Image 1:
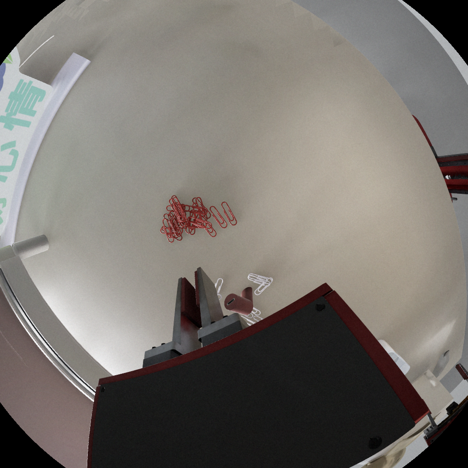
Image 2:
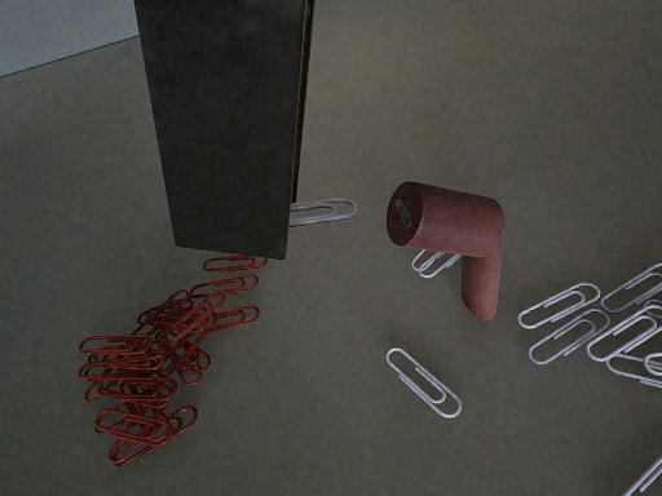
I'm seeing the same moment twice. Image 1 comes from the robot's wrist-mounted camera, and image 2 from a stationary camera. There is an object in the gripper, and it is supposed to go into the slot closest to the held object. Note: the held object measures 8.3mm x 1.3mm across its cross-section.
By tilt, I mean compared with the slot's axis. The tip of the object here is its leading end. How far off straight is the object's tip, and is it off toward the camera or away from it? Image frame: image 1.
17°, toward the camera

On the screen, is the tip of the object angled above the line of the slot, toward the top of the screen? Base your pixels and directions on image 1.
No

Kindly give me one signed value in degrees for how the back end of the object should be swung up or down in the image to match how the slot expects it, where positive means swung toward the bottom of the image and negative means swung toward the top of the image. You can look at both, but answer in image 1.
+4°
